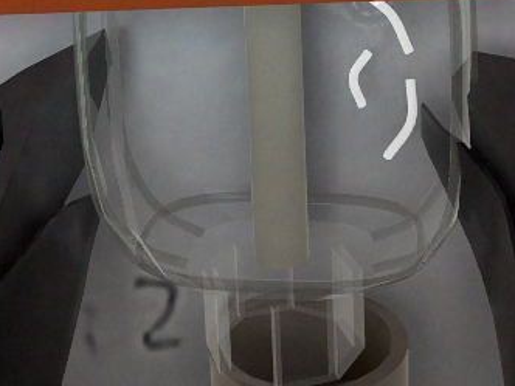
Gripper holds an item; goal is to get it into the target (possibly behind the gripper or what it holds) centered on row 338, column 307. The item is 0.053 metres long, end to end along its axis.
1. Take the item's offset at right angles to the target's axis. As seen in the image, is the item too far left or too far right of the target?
Too far left
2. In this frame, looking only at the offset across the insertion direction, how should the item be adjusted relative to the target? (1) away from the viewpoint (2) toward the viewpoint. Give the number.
1
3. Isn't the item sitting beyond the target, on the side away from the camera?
No
